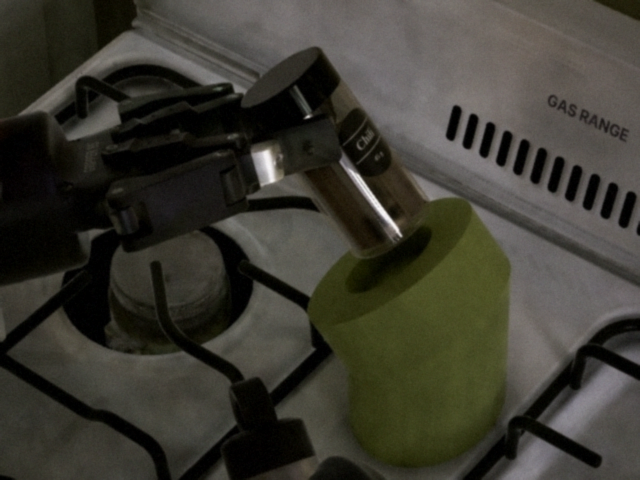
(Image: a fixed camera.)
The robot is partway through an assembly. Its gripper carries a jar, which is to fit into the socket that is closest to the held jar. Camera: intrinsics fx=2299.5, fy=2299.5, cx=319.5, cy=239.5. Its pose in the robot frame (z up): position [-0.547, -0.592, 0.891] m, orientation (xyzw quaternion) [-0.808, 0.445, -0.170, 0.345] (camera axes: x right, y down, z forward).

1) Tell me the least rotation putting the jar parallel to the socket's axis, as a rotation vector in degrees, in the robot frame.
[0, 0, 0]
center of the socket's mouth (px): [387, 259]
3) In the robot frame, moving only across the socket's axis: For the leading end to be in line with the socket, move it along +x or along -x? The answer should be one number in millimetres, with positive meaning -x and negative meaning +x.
7
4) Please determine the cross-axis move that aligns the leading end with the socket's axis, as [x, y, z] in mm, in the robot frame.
[-6.6, 5.7, -4.8]
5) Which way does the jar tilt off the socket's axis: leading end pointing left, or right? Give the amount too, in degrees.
0 degrees
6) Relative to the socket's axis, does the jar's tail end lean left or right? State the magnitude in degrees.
0 degrees
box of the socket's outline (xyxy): [344, 225, 431, 293]
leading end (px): [393, 230]
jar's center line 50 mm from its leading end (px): [332, 147]
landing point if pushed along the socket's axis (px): [405, 247]
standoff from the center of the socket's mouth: 11 mm
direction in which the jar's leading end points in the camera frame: [0.57, 0.76, 0.32]
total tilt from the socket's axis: 0 degrees
